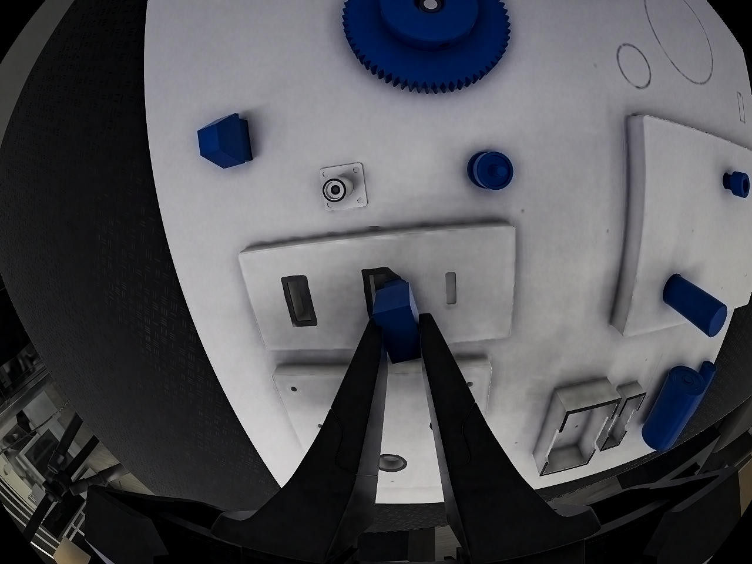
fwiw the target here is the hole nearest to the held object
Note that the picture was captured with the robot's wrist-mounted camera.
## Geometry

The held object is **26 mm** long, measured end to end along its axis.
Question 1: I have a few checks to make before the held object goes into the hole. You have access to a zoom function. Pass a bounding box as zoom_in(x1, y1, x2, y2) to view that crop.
zoom_in(350, 250, 460, 360)
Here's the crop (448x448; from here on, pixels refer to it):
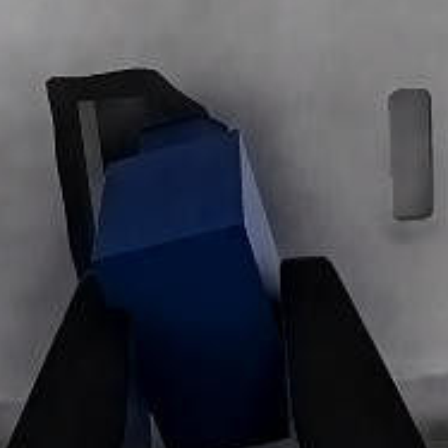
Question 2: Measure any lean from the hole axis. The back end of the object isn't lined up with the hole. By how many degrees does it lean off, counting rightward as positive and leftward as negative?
+1.7°
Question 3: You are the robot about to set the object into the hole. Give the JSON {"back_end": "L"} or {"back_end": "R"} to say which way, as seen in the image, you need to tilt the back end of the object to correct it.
{"back_end": "L"}
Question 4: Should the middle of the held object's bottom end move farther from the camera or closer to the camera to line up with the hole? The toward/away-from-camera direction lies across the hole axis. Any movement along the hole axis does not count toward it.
farther
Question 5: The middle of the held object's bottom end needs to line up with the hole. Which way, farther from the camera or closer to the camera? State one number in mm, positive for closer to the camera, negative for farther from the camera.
-1.2
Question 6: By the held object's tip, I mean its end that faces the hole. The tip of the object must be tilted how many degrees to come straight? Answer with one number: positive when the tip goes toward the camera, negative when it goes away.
-3.4°
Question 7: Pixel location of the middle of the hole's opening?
(137, 184)
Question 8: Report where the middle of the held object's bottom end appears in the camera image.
(206, 192)
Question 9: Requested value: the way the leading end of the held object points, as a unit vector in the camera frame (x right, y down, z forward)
[0.07, -0.43, 0.90]
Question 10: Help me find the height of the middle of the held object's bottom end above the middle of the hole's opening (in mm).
2.5
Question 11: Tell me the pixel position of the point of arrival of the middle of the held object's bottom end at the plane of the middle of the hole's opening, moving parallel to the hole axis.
(207, 181)
